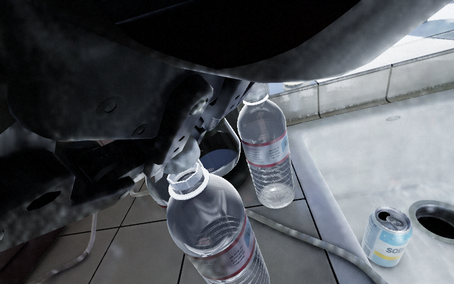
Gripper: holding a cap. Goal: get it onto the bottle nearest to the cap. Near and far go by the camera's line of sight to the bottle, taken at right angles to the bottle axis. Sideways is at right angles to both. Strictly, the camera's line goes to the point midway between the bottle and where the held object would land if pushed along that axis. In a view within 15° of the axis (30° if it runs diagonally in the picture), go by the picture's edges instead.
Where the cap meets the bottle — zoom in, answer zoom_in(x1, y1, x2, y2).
zoom_in(130, 110, 230, 210)
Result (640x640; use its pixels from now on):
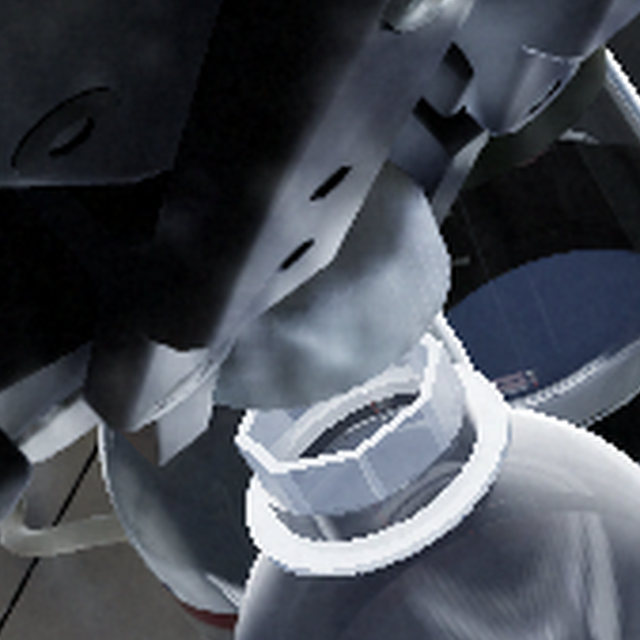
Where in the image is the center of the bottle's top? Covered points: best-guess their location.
(339, 390)
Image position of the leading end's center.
(315, 305)
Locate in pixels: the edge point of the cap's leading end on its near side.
(361, 389)
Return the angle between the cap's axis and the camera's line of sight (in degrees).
51
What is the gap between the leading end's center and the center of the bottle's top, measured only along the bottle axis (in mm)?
10.8
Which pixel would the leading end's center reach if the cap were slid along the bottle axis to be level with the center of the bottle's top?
(355, 378)
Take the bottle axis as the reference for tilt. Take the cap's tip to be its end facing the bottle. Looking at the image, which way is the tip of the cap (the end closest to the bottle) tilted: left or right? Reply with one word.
left
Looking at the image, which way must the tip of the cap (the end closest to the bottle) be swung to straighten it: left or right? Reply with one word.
right
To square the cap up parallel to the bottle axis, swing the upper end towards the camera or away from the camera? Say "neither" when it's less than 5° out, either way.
away
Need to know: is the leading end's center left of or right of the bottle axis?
right
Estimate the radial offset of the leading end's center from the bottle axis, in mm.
2.1
